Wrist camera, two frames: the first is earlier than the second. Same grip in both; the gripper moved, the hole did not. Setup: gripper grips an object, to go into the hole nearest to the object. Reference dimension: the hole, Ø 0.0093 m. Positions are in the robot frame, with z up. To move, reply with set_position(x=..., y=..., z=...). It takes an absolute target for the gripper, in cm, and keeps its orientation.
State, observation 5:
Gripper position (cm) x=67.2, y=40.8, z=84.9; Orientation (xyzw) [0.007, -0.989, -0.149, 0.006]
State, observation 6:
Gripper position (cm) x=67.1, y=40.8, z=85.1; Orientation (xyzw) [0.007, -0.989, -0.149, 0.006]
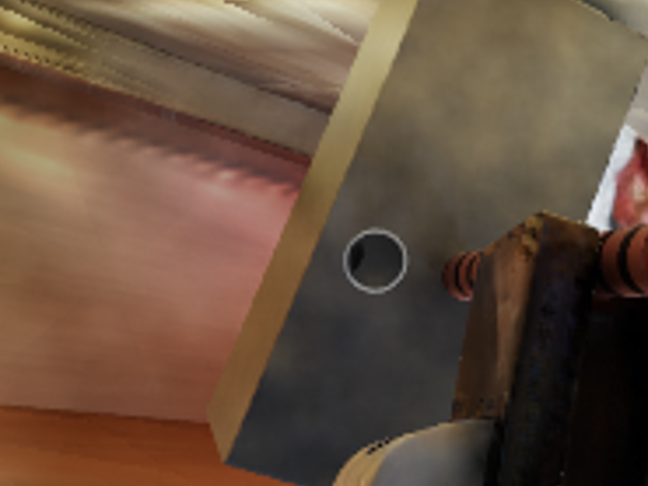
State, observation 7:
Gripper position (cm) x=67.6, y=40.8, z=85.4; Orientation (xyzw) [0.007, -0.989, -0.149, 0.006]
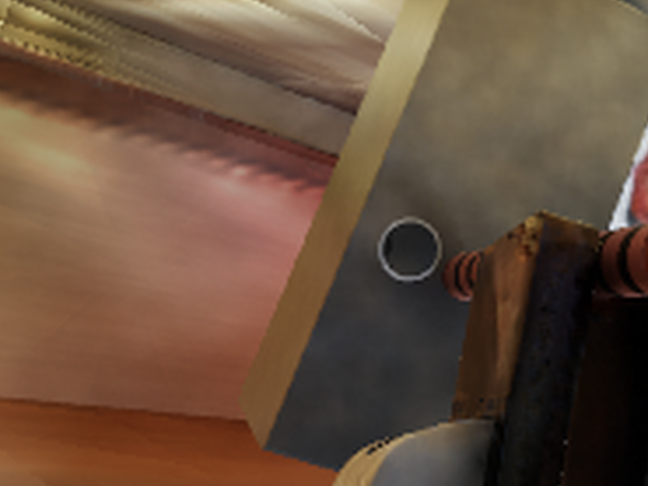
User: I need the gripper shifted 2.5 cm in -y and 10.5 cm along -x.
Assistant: set_position(x=57.1, y=38.3, z=85.4)

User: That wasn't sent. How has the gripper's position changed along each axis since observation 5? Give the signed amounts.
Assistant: x=0.4, y=0.0, z=0.5
